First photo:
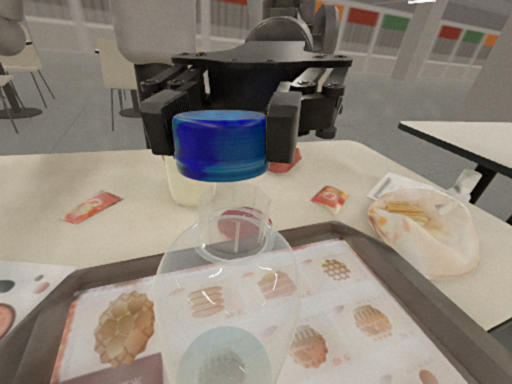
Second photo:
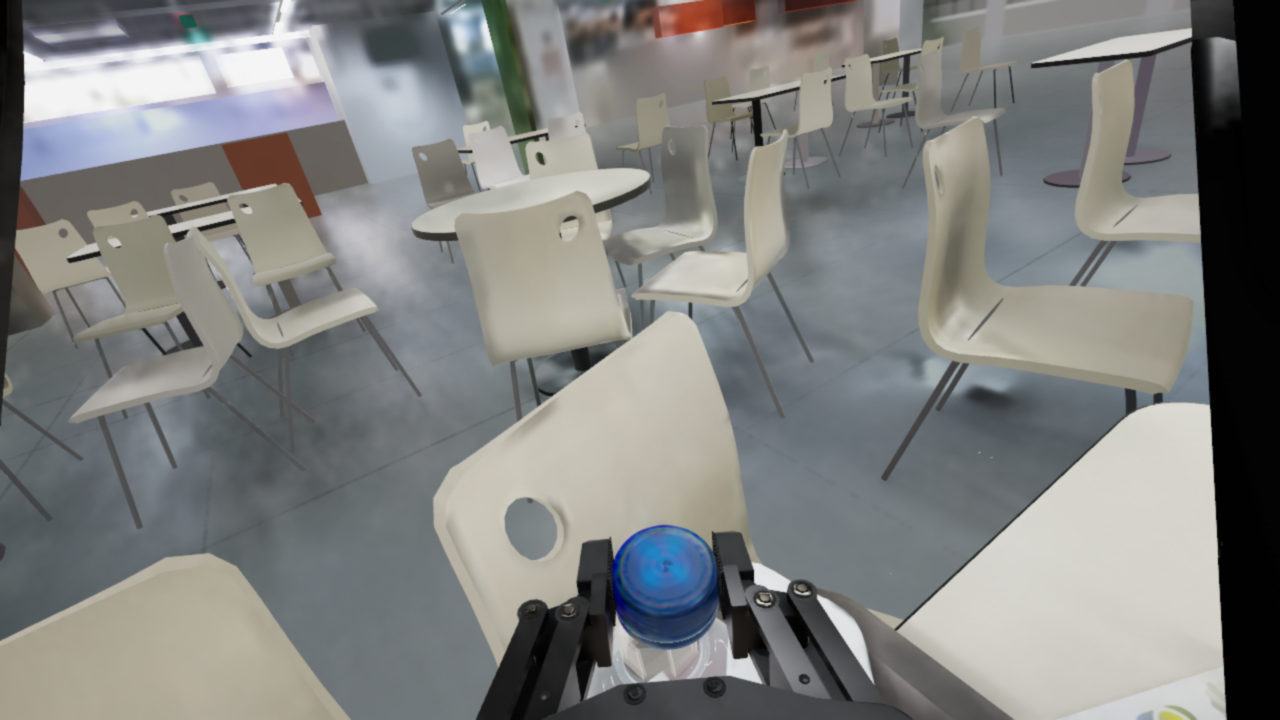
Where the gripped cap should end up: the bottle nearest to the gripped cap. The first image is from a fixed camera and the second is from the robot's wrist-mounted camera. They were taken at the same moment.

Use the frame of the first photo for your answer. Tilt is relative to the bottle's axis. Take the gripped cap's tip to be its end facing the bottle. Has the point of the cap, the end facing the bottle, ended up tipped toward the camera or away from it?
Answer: Toward the camera

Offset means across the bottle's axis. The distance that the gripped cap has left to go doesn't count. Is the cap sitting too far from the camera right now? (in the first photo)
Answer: Yes

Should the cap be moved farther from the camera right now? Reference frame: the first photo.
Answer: No

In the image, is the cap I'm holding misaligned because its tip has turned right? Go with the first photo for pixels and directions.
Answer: Yes

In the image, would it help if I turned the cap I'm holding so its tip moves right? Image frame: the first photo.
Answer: No

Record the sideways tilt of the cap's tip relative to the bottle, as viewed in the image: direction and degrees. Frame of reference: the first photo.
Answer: Right, 4°

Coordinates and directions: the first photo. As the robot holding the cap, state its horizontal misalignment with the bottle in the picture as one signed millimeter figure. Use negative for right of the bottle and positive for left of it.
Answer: +4.5 mm
